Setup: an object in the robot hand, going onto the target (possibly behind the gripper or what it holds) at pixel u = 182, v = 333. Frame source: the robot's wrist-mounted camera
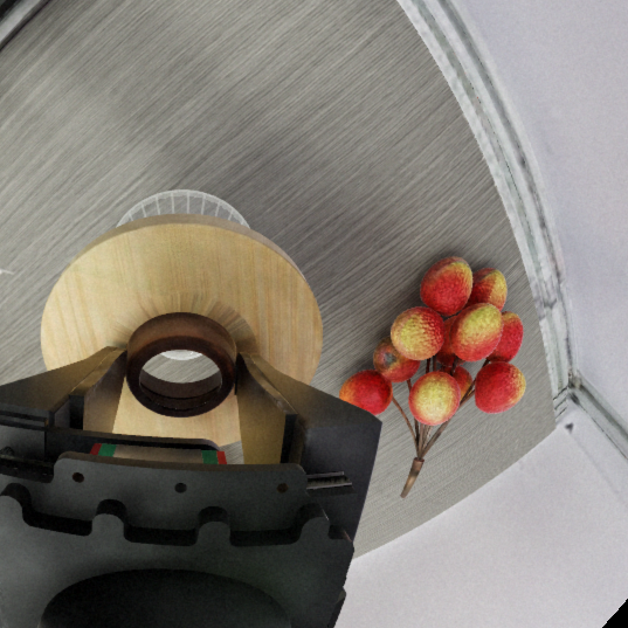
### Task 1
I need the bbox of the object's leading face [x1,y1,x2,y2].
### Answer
[48, 212, 315, 433]
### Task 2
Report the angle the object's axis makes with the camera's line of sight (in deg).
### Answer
35.3°
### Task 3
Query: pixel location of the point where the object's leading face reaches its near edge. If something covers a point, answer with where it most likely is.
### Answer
(181, 212)
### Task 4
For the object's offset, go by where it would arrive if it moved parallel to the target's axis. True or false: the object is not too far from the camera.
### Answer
True
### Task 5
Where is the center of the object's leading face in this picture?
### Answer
(181, 342)
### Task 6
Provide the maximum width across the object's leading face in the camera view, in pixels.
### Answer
267 px
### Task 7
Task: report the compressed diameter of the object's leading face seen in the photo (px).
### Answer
220 px
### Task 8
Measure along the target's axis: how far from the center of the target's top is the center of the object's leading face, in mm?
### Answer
13 mm
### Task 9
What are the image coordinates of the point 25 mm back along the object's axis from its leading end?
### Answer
(180, 378)
